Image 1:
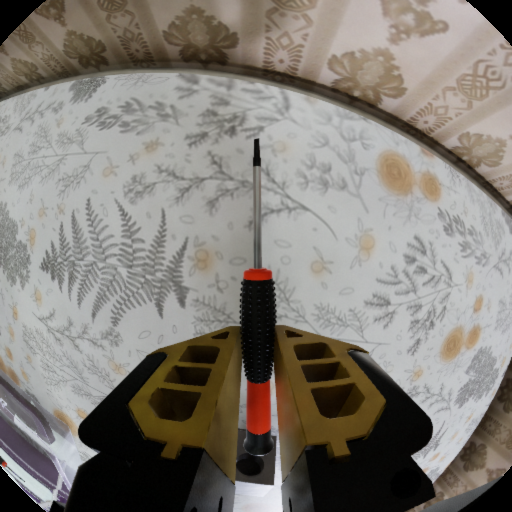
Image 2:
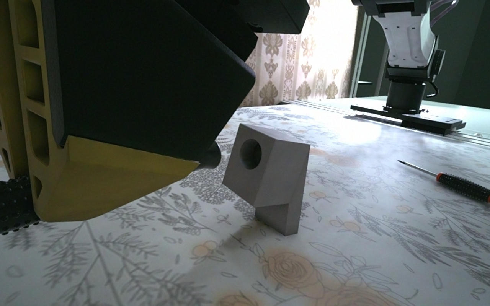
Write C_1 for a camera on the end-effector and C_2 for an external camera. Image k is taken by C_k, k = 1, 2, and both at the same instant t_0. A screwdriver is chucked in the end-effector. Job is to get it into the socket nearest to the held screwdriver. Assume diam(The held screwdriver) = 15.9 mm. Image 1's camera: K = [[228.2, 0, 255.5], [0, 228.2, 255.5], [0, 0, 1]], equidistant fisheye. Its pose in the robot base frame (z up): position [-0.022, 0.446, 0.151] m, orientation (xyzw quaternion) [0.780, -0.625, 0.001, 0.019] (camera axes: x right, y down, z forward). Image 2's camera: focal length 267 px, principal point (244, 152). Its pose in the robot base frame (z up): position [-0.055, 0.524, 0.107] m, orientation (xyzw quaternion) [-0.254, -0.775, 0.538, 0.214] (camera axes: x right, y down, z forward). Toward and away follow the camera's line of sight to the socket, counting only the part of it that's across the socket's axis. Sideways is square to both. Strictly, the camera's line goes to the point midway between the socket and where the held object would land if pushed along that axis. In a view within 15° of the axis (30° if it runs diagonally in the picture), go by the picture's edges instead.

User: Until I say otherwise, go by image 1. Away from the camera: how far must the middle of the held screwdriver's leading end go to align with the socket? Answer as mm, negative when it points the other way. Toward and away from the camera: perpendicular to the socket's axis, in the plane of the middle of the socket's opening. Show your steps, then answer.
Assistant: Image 1: leading end at (258, 446), socket at (250, 464)
Image 2: leading end at (211, 152), socket at (250, 154)
Let g be the gap along the axis, d the offset away from image 1's camera, and s the offset to the right in image 1
s ≈ 0.0 mm
In image 1 it looks 11.4 mm out along the axis: 0.4 g + 0.92 d = 11.4
In image 2 it looks 18.9 mm out along the axis: 0.7 g + 0.39 d + 0.6 s = 18.9
Solving: g = 26.5 mm, d = 0.9 mm
Answer: -0.9

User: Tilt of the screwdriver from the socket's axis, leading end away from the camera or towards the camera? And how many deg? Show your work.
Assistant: Leading end at (258, 446)
50 mm back along its center line: (258, 373)
If it were straight, that would be at (282, 390)
The difference has a component of 11.1 px away from the camera
At about 1.72 px/mm, that's 11.1 / 1.72 = 6.5 mm
Its back end leans asin(6.5 / 50) = 7° that way, so its leading end points towards the camera
Answer: Towards, 7°

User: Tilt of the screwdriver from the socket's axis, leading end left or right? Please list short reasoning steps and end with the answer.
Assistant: Leading end at (258, 446)
50 mm back along its center line: (258, 373)
If it were straight, that would be at (282, 390)
The difference has a component of 29.9 px left
At about 2.47 px/mm, that's 29.9 / 2.47 = 12.1 mm
Its back end leans asin(12.1 / 50) = 14° that way, so its leading end points right
Answer: Right
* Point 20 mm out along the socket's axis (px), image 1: (256, 451)
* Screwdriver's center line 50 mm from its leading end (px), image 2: (106, 180)
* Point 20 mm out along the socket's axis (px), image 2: (222, 151)
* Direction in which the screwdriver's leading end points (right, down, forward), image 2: [0.61, -0.19, 0.77]
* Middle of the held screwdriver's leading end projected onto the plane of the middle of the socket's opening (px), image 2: (249, 155)
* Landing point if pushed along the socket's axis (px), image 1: (250, 462)
